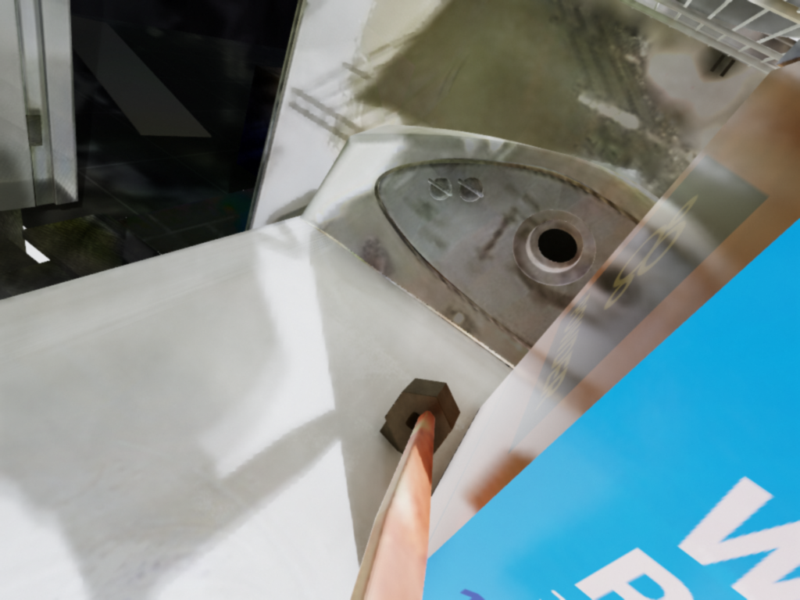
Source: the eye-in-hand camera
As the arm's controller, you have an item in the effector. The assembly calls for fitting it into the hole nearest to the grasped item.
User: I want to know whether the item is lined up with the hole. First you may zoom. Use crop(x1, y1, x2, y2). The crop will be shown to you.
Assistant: crop(380, 360, 480, 460)
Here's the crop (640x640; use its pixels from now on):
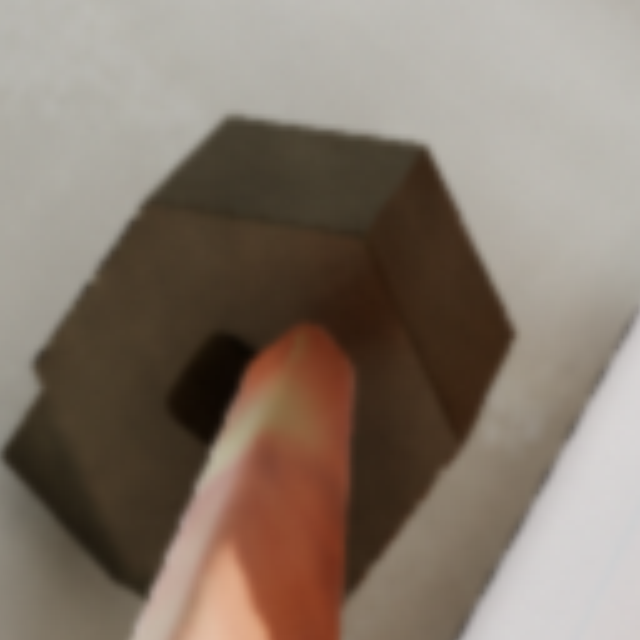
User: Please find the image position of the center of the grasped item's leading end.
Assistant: (303, 362)
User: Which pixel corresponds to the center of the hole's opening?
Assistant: (240, 406)
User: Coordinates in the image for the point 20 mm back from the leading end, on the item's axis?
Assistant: (277, 483)
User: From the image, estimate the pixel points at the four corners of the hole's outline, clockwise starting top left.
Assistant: (216, 321), (326, 406), (264, 491), (156, 406)
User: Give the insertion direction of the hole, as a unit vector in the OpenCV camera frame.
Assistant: [0.30, -0.09, 0.95]
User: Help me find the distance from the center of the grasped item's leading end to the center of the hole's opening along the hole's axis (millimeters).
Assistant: 2.3
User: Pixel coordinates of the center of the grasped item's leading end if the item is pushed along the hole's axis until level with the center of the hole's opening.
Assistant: (311, 351)
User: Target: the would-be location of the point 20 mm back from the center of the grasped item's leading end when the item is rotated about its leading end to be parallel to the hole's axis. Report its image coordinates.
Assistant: (235, 466)
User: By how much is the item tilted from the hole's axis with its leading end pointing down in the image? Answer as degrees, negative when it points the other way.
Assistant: -3
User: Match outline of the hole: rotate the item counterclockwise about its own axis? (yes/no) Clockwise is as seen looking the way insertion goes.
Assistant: Yes
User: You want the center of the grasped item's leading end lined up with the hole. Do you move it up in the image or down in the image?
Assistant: Down
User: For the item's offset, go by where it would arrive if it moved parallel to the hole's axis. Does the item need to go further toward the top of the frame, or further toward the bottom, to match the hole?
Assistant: Further toward the bottom
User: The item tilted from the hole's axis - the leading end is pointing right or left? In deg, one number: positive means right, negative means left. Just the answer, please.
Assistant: -8
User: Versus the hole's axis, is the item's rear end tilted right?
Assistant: Yes
